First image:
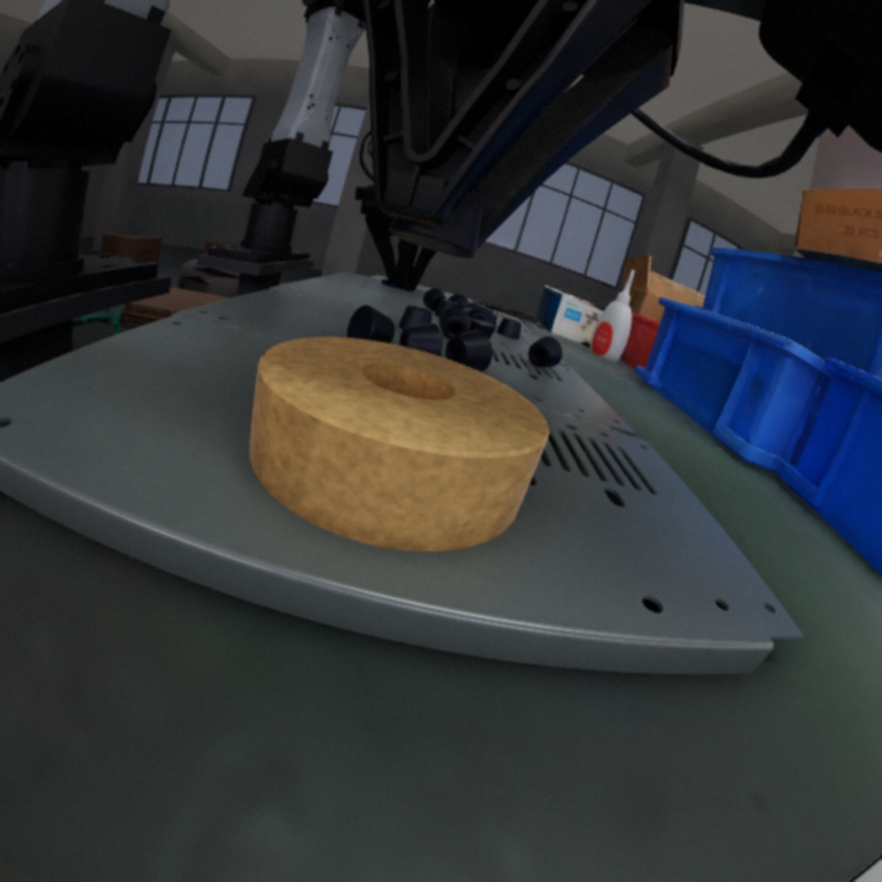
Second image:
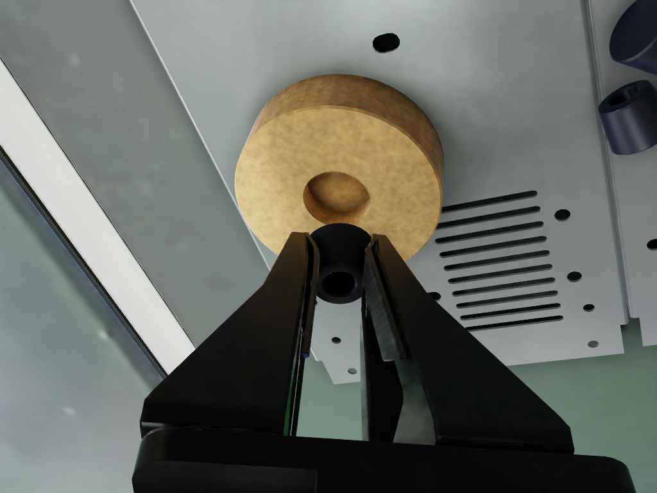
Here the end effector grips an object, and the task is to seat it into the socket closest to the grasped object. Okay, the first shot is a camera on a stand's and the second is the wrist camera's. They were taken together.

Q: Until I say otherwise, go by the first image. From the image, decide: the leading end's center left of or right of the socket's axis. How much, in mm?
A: 3 mm left
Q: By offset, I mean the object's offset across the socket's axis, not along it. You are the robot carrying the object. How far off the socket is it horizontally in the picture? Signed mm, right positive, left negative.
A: -3 mm
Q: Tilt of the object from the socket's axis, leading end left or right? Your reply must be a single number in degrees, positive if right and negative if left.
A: -3
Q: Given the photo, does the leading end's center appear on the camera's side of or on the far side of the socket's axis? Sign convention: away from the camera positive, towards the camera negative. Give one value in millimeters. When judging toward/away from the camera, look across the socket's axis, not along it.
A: +6
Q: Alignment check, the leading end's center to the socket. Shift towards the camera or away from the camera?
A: Towards
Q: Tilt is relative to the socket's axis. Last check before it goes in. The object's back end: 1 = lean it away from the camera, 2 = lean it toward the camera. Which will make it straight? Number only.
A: 2
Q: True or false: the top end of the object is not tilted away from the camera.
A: False
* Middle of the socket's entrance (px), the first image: [408, 380]
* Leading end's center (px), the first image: [431, 244]
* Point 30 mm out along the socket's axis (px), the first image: [448, 235]
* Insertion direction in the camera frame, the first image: [-0.27, 0.88, 0.39]
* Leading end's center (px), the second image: [340, 250]
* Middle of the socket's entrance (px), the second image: [336, 199]
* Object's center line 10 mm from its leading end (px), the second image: [339, 276]
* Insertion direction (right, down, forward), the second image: [0.15, -0.64, 0.76]
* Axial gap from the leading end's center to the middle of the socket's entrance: 28 mm
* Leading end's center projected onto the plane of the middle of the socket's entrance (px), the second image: [353, 187]
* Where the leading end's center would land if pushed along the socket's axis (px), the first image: [397, 369]
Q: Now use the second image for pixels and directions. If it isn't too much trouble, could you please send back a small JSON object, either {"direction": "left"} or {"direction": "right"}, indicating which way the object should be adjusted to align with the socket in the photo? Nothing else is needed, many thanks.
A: {"direction": "left"}
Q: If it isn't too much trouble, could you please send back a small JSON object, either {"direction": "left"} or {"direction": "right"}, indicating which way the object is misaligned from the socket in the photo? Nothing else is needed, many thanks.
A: {"direction": "right"}
